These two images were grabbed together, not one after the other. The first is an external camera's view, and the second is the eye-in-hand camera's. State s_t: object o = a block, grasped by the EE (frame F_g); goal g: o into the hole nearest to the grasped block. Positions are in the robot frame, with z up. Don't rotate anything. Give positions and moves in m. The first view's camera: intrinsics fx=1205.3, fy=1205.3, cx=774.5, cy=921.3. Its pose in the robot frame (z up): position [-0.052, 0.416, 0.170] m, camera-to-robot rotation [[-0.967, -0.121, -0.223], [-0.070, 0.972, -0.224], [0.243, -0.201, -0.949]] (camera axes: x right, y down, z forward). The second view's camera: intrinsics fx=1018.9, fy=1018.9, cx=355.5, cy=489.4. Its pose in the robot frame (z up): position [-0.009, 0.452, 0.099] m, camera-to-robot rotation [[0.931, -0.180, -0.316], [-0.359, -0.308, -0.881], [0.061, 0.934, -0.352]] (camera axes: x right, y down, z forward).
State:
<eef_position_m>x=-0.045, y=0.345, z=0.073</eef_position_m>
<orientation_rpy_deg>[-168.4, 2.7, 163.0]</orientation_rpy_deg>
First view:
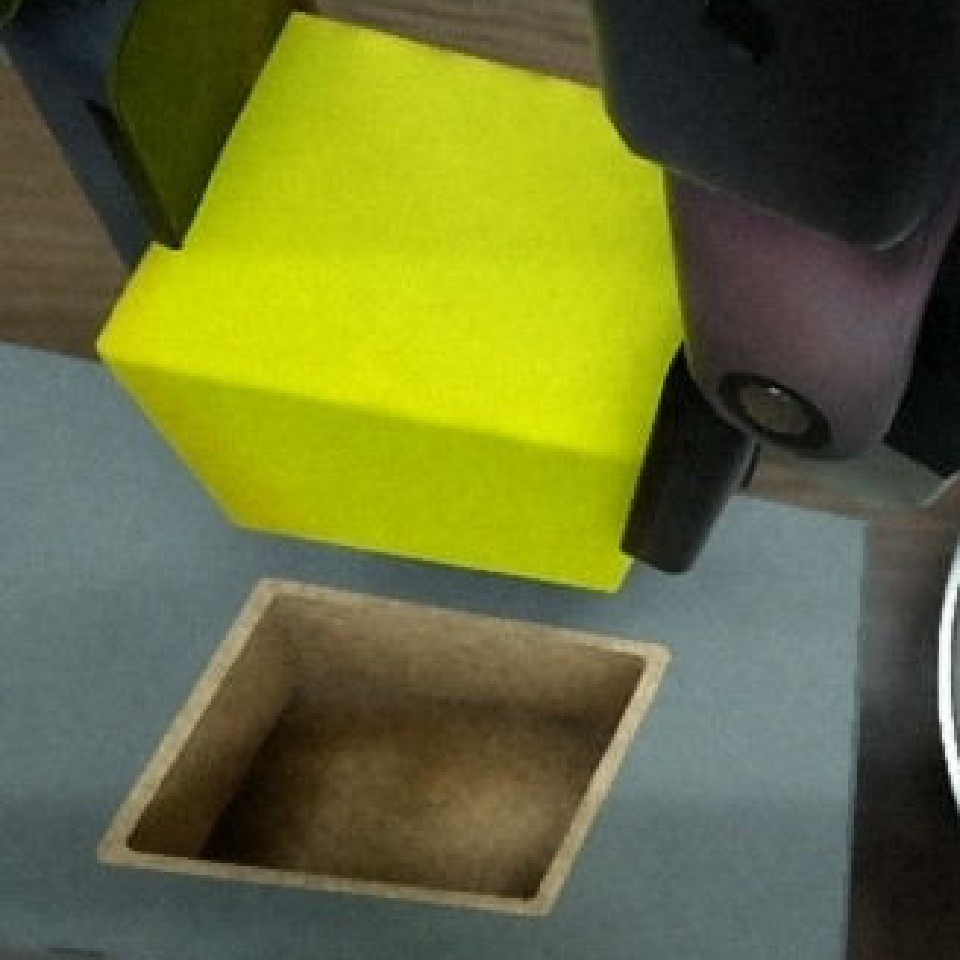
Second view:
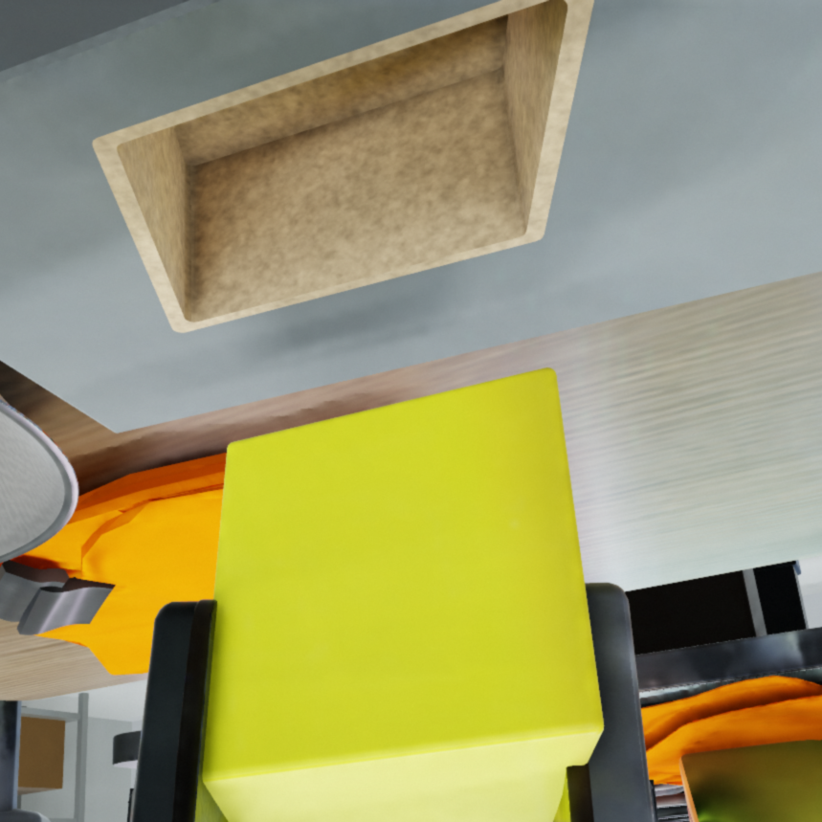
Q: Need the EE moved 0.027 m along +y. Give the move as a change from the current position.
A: x=0.000, y=0.027, z=0.000
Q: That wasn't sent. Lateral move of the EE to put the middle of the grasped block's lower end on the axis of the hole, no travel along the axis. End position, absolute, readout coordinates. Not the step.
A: x=-0.039, y=0.372, z=0.073
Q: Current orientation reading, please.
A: [-168.4, 2.7, 163.0]
